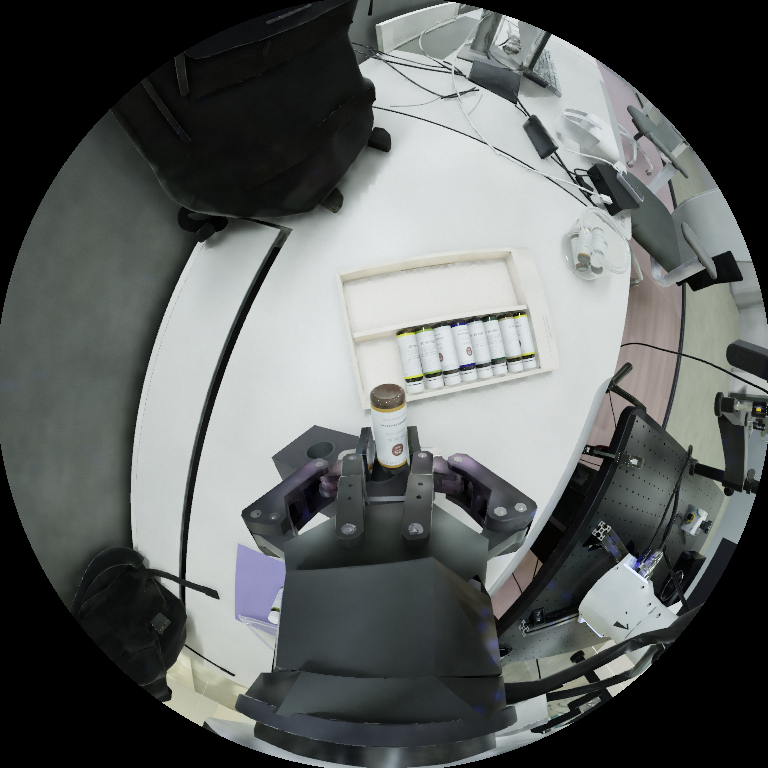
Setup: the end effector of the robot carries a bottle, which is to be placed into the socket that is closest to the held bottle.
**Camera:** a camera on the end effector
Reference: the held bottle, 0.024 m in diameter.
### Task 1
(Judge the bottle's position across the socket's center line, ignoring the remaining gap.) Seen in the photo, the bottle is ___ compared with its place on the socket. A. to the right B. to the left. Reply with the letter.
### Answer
A
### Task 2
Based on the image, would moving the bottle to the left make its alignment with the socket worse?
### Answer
No
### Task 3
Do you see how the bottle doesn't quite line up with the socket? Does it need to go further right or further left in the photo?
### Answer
It needs to go further left.
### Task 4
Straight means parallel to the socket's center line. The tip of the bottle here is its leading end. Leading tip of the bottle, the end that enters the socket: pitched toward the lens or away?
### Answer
Away
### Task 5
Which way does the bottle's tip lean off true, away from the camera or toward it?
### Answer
Away
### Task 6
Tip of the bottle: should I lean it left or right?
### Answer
Right.
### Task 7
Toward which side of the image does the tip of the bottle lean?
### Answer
Left
